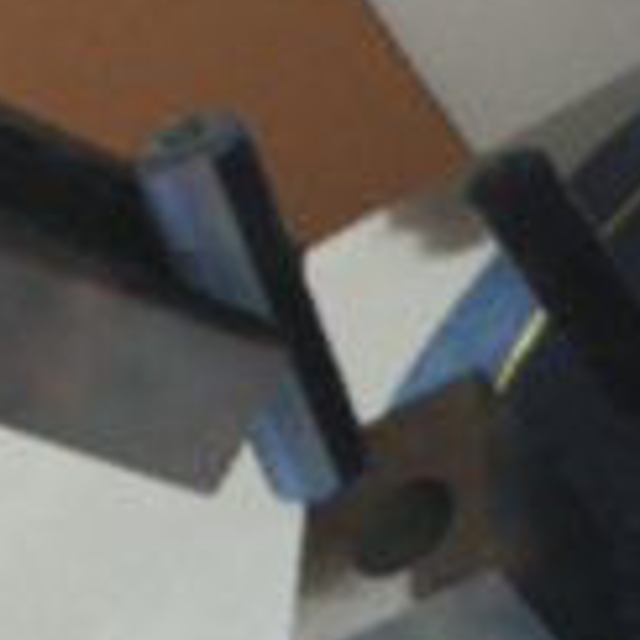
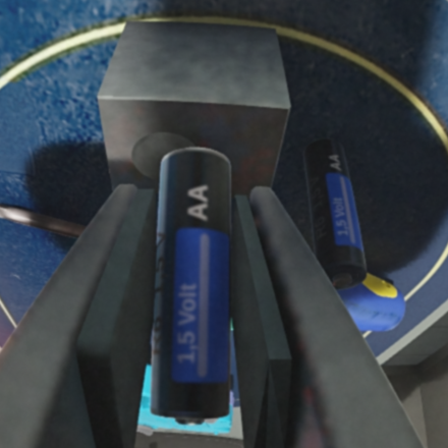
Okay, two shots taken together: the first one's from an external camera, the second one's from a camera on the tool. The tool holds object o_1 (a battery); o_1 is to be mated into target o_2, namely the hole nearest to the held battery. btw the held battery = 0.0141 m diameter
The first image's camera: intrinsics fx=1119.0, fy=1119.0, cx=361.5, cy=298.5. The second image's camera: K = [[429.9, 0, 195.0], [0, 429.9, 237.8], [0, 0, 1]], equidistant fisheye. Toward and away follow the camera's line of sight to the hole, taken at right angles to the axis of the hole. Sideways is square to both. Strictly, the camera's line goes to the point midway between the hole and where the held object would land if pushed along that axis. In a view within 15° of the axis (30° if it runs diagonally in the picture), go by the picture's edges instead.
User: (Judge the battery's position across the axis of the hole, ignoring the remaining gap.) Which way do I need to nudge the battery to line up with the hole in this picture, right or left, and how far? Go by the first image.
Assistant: Right, 3 mm

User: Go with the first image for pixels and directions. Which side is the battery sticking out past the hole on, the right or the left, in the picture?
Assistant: left

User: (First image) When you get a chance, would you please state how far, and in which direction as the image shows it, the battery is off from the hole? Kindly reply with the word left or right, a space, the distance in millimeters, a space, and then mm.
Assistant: left 3 mm

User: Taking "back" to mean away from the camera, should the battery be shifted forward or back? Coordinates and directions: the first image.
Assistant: forward

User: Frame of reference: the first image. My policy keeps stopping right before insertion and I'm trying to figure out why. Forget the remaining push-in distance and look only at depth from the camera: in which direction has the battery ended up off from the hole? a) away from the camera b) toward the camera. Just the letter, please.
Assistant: a

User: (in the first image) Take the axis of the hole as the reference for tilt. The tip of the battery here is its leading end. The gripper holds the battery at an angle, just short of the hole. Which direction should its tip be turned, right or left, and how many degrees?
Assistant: Right, 16.4 degrees

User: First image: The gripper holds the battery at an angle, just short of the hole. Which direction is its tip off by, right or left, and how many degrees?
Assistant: Left, 16.4 degrees
